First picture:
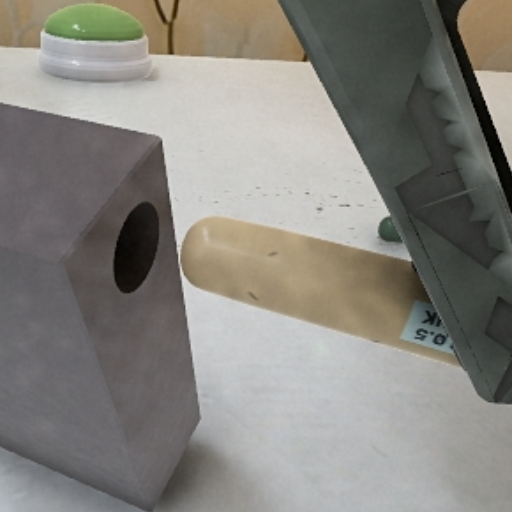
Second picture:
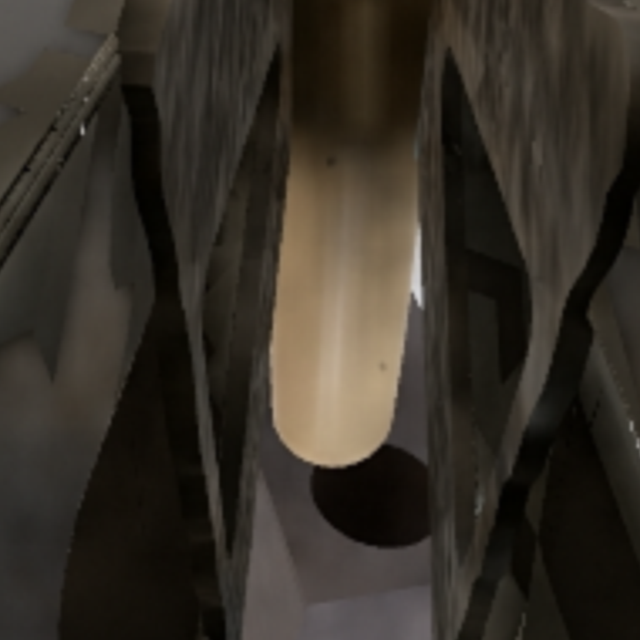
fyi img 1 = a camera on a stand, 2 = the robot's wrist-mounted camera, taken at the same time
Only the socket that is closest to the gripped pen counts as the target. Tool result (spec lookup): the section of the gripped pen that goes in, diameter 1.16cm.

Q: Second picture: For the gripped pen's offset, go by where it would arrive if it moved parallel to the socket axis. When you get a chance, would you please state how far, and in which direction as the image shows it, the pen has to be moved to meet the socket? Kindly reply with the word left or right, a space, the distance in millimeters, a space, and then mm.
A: right 5.3 mm
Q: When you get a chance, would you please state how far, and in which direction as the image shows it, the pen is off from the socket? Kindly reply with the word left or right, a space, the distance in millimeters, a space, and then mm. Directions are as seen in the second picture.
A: left 5.3 mm
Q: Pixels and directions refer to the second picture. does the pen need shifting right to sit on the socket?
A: yes
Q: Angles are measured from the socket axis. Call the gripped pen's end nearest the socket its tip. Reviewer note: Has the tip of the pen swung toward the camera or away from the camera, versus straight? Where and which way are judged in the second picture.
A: The tip has swung 3° toward the camera.
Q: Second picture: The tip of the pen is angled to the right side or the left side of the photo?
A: It is angled to the right side.
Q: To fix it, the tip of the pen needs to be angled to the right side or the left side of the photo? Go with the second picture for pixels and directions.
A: It needs to be angled to the left side.
